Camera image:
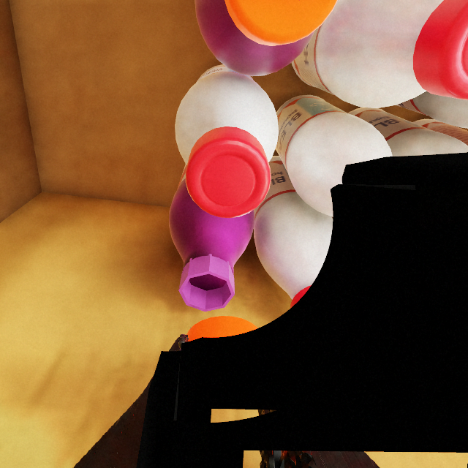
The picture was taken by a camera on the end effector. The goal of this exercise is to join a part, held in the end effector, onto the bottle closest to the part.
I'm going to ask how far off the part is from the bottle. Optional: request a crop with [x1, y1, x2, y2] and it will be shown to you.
[160, 240, 310, 390]
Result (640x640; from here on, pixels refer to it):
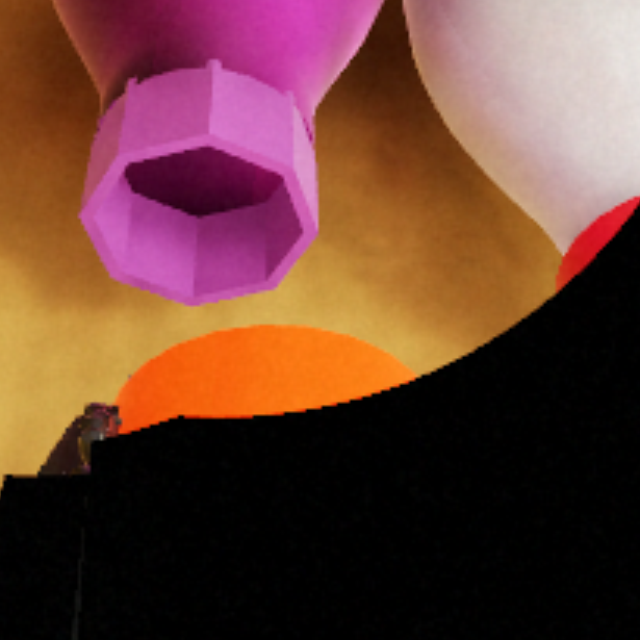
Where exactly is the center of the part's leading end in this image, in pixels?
(273, 435)
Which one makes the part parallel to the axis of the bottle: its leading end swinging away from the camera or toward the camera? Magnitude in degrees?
Away, 1 degree
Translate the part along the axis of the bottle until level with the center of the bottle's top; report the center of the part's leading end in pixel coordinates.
(273, 255)
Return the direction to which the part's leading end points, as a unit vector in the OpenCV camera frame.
[-0.02, -0.56, 0.83]
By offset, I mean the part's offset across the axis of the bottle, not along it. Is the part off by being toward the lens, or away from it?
Away from the lens, 4.3 mm.
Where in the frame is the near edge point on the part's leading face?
(280, 324)
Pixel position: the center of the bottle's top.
(199, 224)
